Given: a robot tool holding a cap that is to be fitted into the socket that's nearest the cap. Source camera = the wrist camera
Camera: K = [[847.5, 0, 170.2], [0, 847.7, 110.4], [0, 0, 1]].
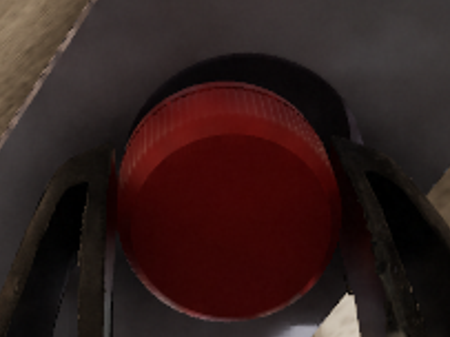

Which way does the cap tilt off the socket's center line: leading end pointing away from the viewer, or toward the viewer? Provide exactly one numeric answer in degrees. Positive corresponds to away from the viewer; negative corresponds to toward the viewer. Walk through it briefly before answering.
Leading end at (223, 180)
10 mm back along its center line: (227, 207)
If it were straight, that would be at (227, 206)
The difference has a component of 0.3 px away from the viewer
At about 6.7 px/mm, that's 0.3 / 6.7 = 0.0 mm
Its back end leans asin(0.0 / 10) = 0° that way
Answer: 0

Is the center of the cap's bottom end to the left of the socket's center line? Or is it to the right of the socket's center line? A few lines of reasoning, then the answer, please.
Leading end at (223, 180), socket at (243, 171)
Gap along the axis ≈ 1.5 mm
Pushed straight in, it lands at (222, 176)
Its miss has a component of 21.7 px to the left
Scale that way ≈ 6.64 px/mm
Offset = 21.7 / 6.64 = 3.3 mm
Answer: left

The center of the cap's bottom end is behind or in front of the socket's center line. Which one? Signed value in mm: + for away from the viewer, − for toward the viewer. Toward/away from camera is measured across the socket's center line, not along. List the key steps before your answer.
Leading end at (223, 180), socket at (243, 171)
Gap along the axis ≈ 1.5 mm
Pushed straight in, it lands at (222, 176)
Its miss has a component of 1.6 px away from the viewer
Scale that way ≈ 6.2 px/mm
Offset = 1.6 / 6.2 = 0.3 mm
Answer: 0.3

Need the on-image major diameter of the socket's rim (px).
243

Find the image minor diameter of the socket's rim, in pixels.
225

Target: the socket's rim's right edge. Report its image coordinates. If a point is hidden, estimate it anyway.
(363, 147)

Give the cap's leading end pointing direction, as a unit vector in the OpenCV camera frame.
[0.00, -0.29, 0.96]

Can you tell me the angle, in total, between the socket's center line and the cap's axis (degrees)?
0
